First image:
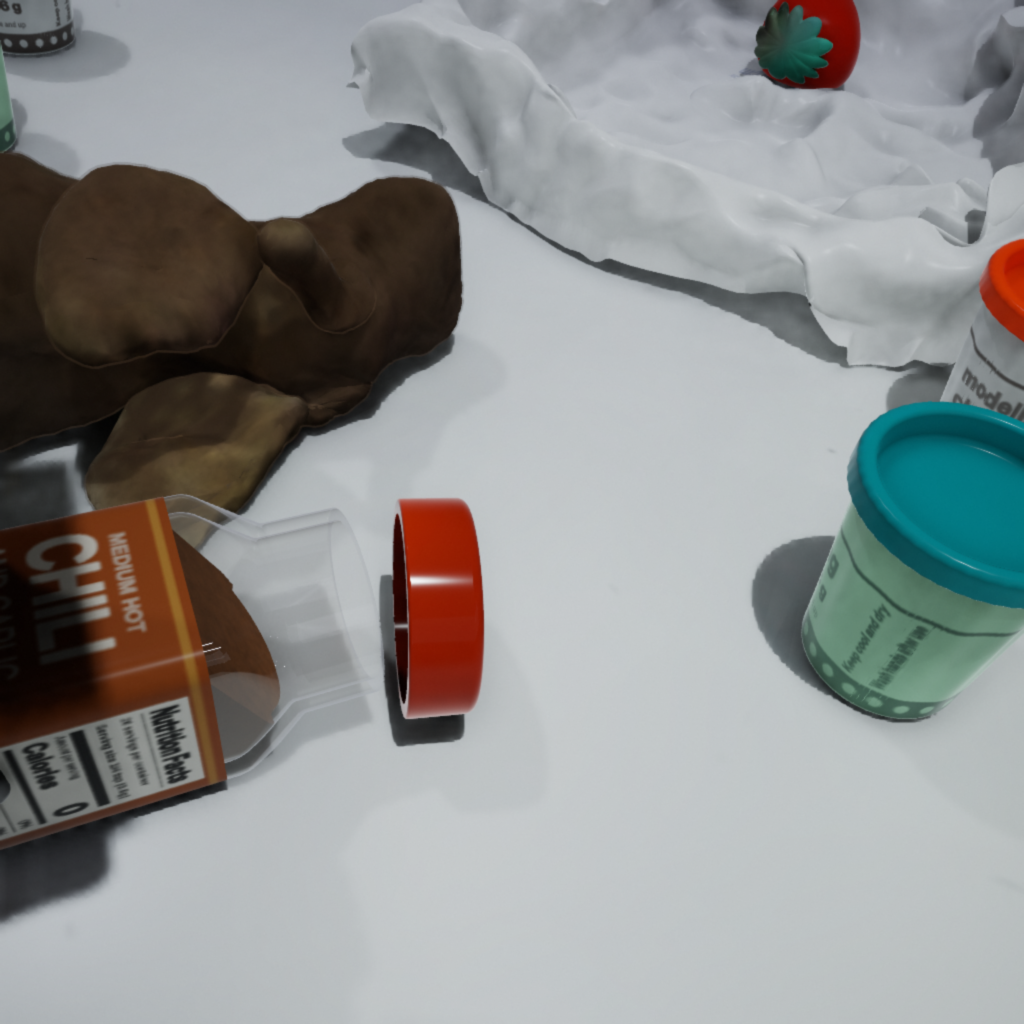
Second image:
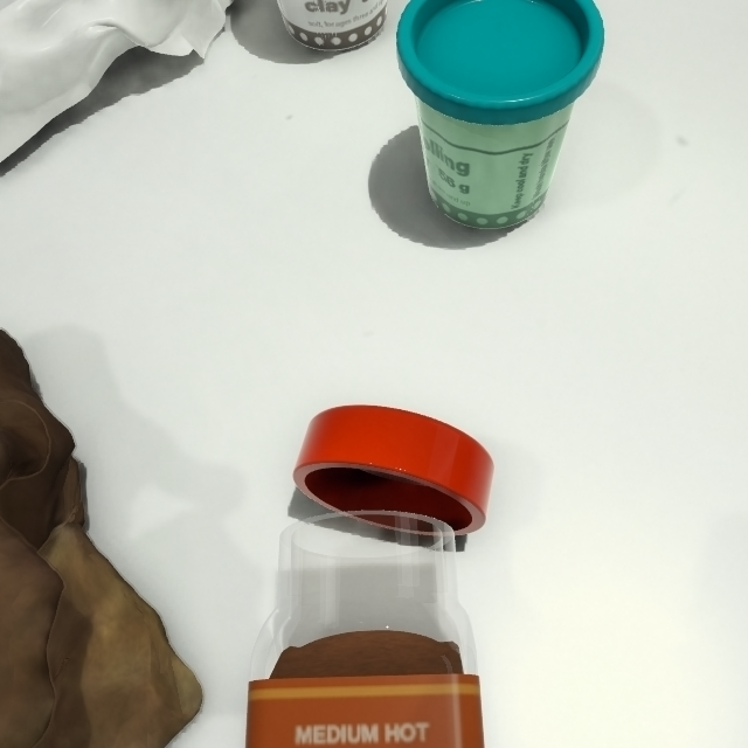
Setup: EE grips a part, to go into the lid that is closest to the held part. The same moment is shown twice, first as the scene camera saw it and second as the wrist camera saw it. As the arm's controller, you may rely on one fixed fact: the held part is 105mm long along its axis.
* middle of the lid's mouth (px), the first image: (400, 607)
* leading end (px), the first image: (355, 598)
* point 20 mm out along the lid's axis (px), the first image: (298, 613)
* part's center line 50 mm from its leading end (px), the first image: (89, 666)
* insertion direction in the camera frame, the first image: [0.98, -0.03, 0.18]
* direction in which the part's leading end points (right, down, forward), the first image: [0.91, -0.22, 0.35]
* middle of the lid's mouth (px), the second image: (387, 501)
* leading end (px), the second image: (366, 536)
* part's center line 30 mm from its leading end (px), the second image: (368, 683)
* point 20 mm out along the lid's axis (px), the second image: (365, 590)
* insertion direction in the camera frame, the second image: [0.24, -0.87, 0.42]
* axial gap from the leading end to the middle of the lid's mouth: 8.9 mm
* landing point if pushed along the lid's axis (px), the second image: (376, 498)
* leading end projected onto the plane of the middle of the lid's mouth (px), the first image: (400, 596)

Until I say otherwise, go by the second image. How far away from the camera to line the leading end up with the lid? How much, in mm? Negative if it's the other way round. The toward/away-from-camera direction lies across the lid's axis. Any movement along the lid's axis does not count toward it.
0.1

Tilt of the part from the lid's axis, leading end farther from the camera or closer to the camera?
farther

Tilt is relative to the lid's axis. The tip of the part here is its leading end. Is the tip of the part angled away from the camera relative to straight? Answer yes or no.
yes

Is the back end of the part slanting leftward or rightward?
It slants rightward.

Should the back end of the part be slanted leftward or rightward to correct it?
It should be slanted leftward.

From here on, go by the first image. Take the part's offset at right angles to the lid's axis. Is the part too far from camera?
Yes

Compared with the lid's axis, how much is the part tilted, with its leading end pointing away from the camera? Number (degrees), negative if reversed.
10

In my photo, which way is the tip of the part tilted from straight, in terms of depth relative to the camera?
Away from the camera
